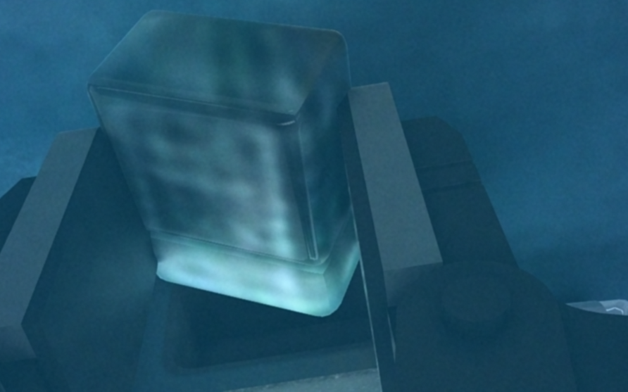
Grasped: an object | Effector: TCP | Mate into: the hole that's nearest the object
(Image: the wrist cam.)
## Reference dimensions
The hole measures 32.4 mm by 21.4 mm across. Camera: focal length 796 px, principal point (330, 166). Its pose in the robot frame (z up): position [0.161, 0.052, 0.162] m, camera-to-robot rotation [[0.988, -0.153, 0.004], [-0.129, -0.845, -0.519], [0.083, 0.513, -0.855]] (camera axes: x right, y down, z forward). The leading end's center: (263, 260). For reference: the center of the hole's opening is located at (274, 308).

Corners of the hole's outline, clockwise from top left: (180, 281), (366, 252), (383, 339), (169, 372)
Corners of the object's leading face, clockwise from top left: (204, 204), (370, 237), (334, 326), (154, 284)
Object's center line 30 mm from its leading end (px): (223, 96)
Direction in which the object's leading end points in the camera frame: [0.10, 0.72, 0.68]
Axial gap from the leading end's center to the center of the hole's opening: 16 mm
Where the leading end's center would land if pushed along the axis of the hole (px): (281, 341)

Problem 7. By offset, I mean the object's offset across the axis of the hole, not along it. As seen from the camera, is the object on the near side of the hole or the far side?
near

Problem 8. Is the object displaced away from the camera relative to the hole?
No

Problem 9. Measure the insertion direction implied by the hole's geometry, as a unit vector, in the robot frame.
[0.00, -1.00, 0.00]

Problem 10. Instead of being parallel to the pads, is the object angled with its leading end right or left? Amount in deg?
Left, 1.4 degrees

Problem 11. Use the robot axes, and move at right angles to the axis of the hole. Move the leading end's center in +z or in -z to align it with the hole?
-z

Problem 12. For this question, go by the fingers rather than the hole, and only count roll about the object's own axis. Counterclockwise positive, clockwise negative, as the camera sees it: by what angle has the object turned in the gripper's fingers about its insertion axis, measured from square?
-24.4°

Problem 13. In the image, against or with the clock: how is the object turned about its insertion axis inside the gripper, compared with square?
with the clock

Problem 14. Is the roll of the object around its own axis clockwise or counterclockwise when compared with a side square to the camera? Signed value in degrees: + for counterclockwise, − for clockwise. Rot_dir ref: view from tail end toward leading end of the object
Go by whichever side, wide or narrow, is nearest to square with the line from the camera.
-33.5

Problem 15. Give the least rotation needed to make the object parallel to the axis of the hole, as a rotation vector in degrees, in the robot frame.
[-12, 0, 1]

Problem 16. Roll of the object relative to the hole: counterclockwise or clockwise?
Clockwise

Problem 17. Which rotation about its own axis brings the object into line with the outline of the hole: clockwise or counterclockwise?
Counterclockwise

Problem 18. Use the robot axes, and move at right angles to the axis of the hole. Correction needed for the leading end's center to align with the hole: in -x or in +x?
-x

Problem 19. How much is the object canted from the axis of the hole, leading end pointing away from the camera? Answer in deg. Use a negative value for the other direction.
11.9

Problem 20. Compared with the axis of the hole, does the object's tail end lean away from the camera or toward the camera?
Toward

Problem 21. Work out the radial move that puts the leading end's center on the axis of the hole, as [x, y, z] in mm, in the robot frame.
[-0.8, 0.0, -7.8]
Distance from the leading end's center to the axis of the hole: 8 mm
